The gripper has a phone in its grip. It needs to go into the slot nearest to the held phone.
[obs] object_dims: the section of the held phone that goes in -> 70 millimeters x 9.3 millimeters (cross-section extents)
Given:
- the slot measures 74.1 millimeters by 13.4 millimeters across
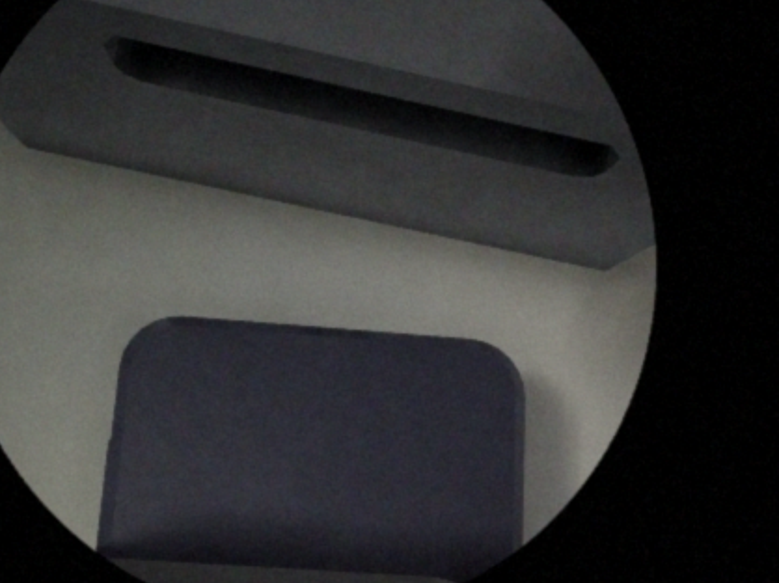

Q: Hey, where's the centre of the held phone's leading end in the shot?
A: (327, 330)
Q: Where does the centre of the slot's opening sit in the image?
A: (364, 111)
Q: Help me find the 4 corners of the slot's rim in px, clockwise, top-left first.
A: (95, 30), (630, 149), (594, 180), (120, 77)
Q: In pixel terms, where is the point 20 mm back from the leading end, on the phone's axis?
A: (320, 441)
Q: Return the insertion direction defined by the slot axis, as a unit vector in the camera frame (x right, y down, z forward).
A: [0.20, -0.98, 0.00]
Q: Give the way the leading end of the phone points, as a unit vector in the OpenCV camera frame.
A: [0.05, -0.98, 0.17]
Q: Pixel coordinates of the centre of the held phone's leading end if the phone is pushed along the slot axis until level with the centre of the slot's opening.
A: (358, 171)
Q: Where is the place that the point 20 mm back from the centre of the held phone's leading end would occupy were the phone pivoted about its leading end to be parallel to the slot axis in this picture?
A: (304, 441)
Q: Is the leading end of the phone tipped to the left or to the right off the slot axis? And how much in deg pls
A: left, 8°
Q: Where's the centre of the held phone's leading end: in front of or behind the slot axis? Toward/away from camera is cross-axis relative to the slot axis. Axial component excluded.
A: behind
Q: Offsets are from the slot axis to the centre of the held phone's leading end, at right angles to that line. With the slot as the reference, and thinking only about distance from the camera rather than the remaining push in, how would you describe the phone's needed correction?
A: Closer to the camera
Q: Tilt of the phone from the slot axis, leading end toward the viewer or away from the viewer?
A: away
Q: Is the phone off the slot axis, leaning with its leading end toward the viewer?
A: no
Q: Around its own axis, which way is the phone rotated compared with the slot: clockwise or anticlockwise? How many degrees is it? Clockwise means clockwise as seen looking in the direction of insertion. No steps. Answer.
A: 0°
